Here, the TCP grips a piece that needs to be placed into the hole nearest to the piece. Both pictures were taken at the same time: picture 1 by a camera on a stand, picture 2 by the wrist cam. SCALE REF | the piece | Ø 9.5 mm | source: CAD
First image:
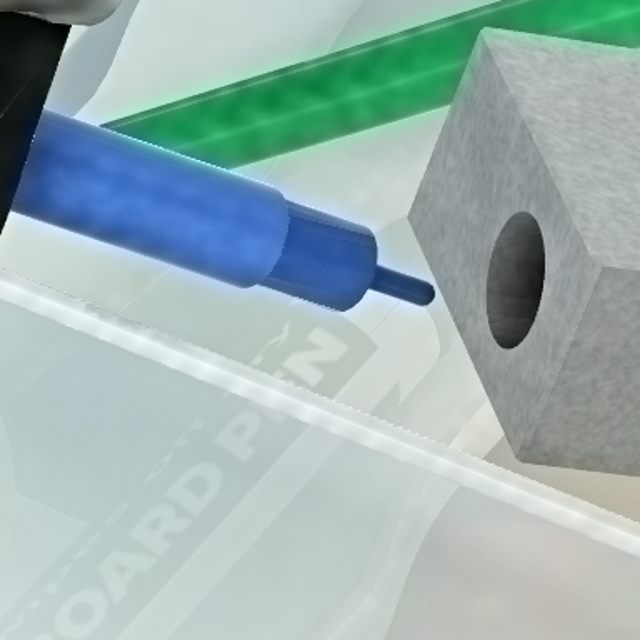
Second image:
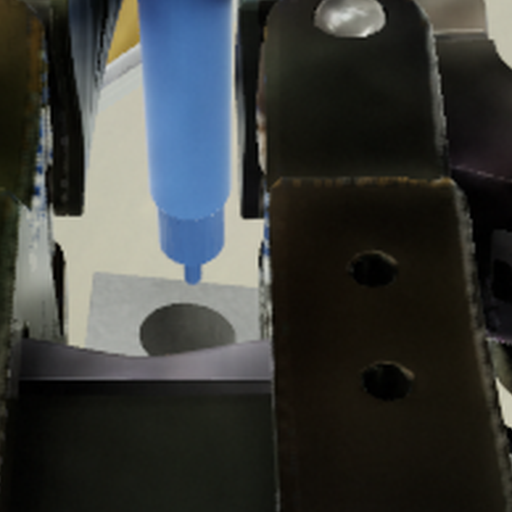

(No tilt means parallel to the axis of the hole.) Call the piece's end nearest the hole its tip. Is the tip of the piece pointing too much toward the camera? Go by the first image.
No
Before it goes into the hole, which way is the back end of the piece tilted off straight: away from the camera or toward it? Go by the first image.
The back end is tilted 13° toward the camera.
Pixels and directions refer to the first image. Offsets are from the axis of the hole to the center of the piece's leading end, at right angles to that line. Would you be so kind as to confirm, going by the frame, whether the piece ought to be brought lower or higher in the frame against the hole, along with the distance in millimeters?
Higher, 2.5 mm
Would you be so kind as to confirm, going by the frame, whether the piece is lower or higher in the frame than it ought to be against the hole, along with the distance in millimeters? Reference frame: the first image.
Lower, 2.5 mm
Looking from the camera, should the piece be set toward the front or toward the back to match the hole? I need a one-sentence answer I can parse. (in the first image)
It should be set toward the front.
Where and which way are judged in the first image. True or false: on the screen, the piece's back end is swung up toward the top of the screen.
True
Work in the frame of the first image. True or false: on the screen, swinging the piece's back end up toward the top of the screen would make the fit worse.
True
